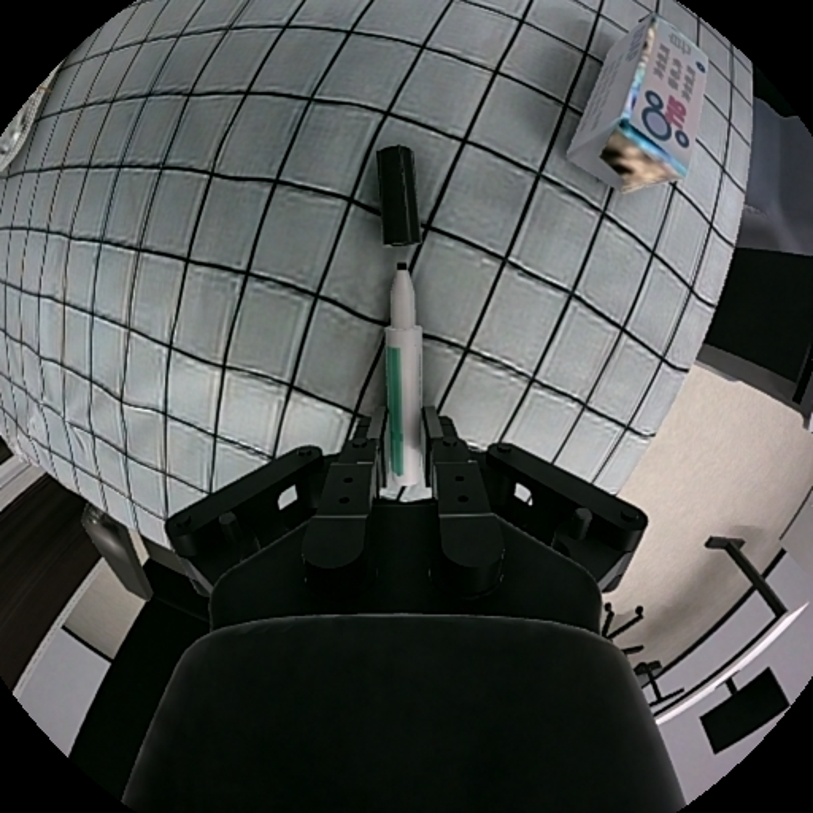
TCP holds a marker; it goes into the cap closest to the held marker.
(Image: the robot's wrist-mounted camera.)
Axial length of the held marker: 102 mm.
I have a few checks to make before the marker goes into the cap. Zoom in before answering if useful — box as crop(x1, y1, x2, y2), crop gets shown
crop(340, 200, 500, 360)
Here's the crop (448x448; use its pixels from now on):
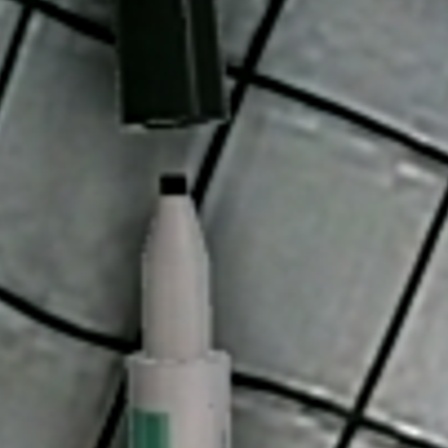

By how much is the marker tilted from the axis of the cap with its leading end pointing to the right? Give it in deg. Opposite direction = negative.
3

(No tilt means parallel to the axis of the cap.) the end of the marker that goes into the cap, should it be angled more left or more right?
left

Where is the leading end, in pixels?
(173, 175)

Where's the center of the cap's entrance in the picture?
(175, 124)

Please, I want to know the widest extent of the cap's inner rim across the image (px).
70

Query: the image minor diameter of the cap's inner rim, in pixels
6

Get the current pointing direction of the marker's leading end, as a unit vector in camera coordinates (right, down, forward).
[-0.02, -0.93, -0.37]

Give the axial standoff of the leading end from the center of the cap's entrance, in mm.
7.6

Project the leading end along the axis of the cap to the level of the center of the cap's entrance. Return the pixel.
(169, 125)

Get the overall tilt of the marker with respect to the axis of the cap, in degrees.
3
